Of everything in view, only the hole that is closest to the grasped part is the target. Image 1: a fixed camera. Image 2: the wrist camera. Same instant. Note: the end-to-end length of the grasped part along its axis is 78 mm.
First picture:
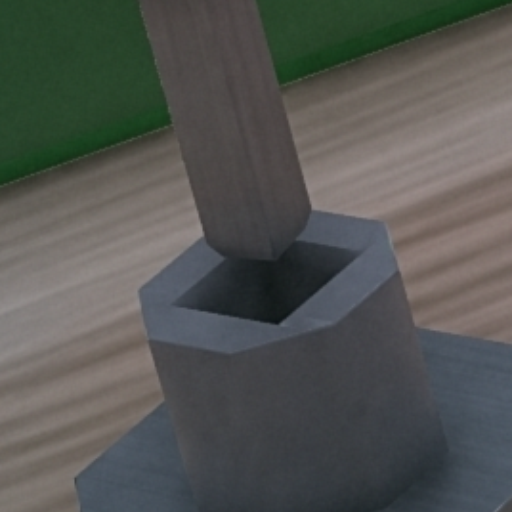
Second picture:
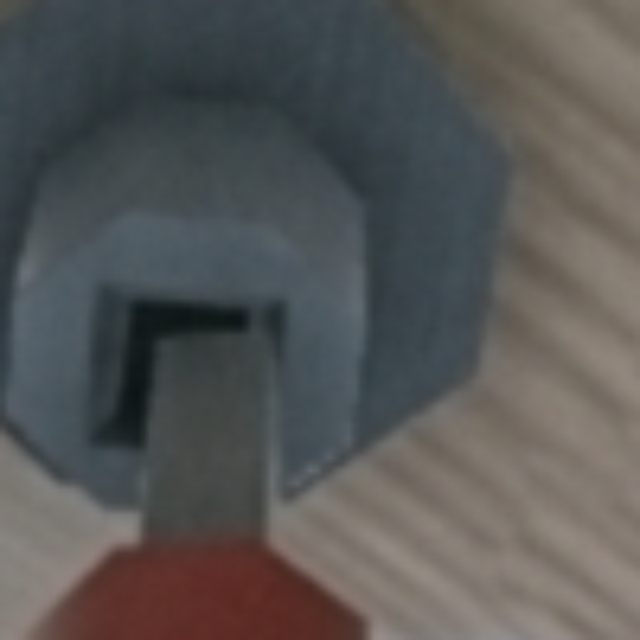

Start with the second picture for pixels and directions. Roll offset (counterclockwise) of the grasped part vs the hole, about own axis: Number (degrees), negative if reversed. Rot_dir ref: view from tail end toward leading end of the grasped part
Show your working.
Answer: Across its leading end, its midline runs from [167, 373] to [272, 368]
Matched to the hole, that would run from [167, 366] to [272, 375]
So it's rolled about 9° counterclockwise
=> 9
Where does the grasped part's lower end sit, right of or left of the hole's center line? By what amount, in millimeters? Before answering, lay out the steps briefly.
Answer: Leading end at [220, 370], hole at [183, 373]
Gap along the axis ≈ 2.0 mm
Pushed straight in, it lands at [221, 356]
Its miss has a component of 35.8 px right
Scale that way ≈ 14.56 px/mm
Offset = 35.8 / 14.56 = 2.5 mm
=> right, 2.5 mm
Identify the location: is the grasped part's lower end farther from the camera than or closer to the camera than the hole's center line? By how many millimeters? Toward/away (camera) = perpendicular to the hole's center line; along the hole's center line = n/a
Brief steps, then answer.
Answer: The second picture: leading end at [220, 370], hole at [183, 373]
The first picture: leading end at [264, 244], hole at [267, 278]
Let g be the gap along the axis, d the offset away from the second picture's camera, and s the offset to the right in the second picture
s ≈ 2.5 mm
In the second picture it looks -0.4 mm out along the axis: 0.5 g + 0.87 d - 0.01 s = -0.4
In the first picture it looks 3.1 mm out along the axis: 0.88 g - 0.33 d + 0.33 s = 3.1
Solving: g = 2.0 mm, d = -1.6 mm
=> closer, 1.6 mm
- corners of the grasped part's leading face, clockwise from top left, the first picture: [250, 222], [315, 226], [278, 266], [213, 262]
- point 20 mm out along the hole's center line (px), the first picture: [214, 91]
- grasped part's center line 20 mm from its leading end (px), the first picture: [212, 57]
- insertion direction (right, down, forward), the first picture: [0.24, 0.87, 0.44]
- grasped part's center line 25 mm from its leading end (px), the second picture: [206, 580]
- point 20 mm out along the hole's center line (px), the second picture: [168, 532]
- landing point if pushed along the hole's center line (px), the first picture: [269, 262]
